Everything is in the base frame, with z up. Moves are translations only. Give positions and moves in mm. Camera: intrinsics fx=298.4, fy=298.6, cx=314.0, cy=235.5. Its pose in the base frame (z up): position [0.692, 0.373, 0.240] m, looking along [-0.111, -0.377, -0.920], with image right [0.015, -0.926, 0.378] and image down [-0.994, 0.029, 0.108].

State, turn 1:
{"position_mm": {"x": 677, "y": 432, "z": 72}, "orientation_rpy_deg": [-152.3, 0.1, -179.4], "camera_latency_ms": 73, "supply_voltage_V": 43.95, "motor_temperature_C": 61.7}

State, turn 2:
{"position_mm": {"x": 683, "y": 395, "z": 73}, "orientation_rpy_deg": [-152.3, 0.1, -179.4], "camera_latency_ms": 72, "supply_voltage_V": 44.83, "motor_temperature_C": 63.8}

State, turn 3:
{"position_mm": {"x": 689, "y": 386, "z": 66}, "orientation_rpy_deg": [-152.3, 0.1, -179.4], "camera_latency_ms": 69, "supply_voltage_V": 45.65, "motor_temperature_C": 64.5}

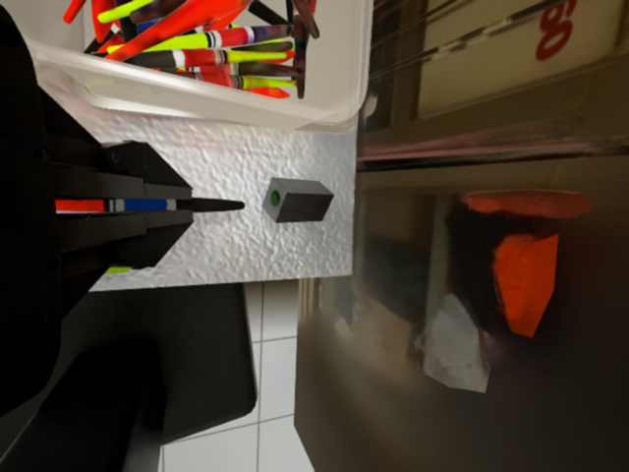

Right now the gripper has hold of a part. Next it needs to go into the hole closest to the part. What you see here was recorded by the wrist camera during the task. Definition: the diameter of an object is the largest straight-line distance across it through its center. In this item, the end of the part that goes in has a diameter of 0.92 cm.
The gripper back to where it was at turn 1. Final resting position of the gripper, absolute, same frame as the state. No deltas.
{"x": 677, "y": 432, "z": 72}

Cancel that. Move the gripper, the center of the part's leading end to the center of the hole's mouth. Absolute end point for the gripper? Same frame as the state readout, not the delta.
{"x": 694, "y": 363, "z": 58}
